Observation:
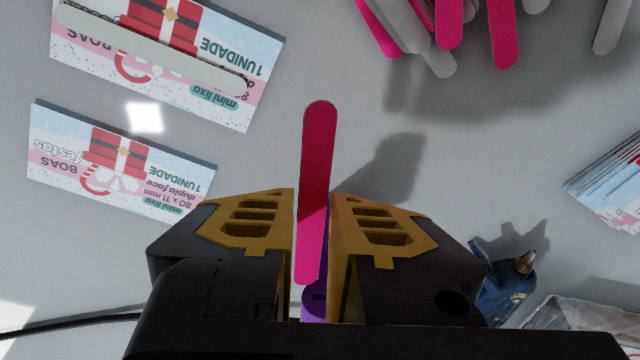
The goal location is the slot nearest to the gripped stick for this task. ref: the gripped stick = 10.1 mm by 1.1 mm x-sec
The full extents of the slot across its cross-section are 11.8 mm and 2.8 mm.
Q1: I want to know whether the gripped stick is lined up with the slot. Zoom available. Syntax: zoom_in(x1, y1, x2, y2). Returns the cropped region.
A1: zoom_in(220, 210, 350, 340)
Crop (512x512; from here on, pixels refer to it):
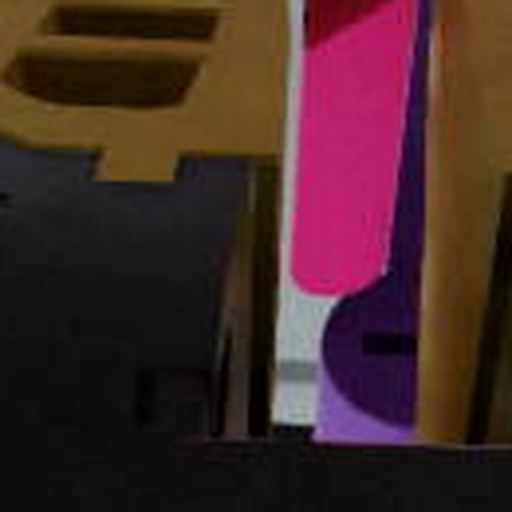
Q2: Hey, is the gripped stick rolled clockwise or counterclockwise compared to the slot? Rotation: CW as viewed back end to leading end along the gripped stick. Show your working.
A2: Across its leading end, its midline runs from [300, 296] to [369, 289]
Matched to the slot, that would run from [300, 290] to [369, 295]
So it's rolled about 12° counterclockwise
Answer: Counterclockwise
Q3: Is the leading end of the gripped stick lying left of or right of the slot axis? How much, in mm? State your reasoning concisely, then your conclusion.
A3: Leading end at [334, 293], slot at [416, 345]
Gap along the axis ≈ 12.6 mm
Pushed straight in, it lands at [329, 366]
Its miss has a component of 84.4 px left
Scale that way ≈ 9.2 px/mm
Offset = 84.4 / 9.2 = 9.2 mm
Answer: 9.2 mm left
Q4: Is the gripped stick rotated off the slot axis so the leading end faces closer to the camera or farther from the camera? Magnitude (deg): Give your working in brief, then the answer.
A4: Leading end at [334, 293]
30 mm back along its center line: [354, 80]
If it were straight, that would be at [350, 87]
The difference has a component of 7.2 px farther from the camera
At about 7.83 px/mm, that's 7.2 / 7.83 = 0.9 mm
Its back end leans asin(0.9 / 30) = 2° that way, so its leading end points closer to the camera
Answer: 2° closer
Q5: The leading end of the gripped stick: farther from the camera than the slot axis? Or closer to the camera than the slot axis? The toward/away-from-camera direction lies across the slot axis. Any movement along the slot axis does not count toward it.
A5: Closer
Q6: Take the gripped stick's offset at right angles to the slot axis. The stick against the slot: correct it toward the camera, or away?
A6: away
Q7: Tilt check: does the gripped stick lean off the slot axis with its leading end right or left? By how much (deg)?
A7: 1° left
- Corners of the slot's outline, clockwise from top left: [362, 332], [469, 337], [470, 359], [362, 353]
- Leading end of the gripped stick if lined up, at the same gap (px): [425, 272]
